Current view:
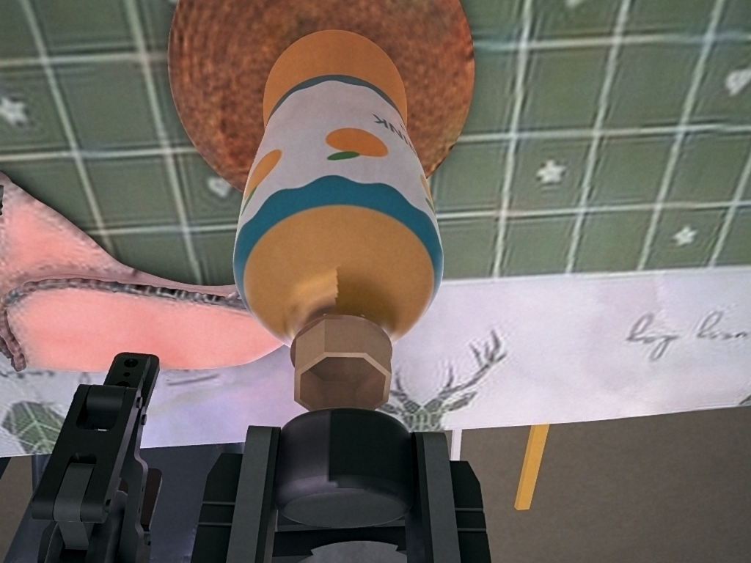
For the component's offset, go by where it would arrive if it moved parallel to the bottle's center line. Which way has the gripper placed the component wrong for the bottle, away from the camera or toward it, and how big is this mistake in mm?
Away from the camera, 2.8 mm.

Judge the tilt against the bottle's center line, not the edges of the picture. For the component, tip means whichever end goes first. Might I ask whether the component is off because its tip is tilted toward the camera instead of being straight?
Yes

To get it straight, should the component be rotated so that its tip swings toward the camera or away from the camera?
Away from the camera

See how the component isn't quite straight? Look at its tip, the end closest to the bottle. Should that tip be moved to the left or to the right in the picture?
Left
